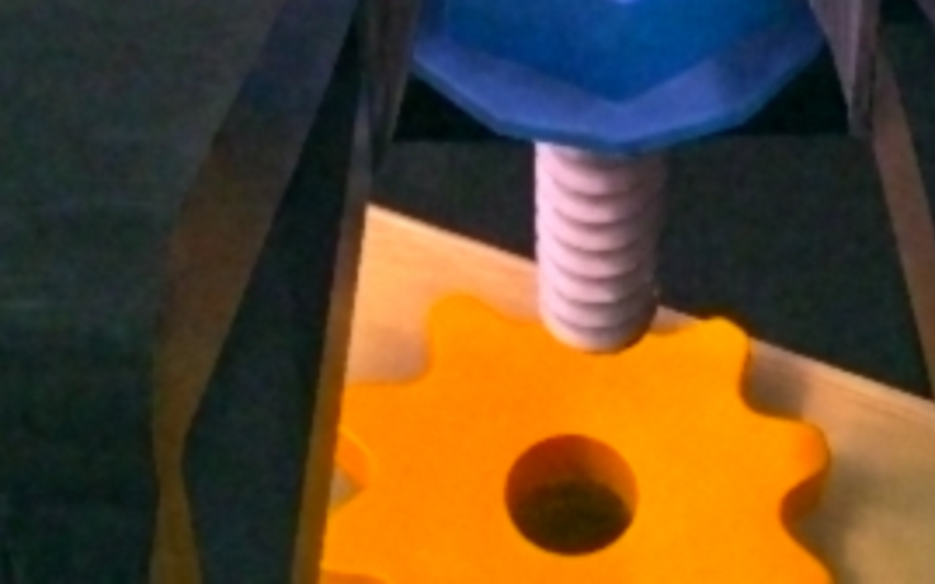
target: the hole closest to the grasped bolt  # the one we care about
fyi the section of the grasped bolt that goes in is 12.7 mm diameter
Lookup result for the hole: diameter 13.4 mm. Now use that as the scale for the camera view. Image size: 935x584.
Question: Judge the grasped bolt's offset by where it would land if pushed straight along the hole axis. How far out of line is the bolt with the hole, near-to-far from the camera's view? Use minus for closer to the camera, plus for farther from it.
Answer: +3.3 mm

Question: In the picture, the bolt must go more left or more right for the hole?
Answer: More left

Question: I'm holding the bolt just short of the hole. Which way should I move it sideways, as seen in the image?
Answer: Left.

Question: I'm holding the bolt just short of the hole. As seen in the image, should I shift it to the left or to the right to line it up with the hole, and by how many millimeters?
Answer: To the left, 1.8 mm
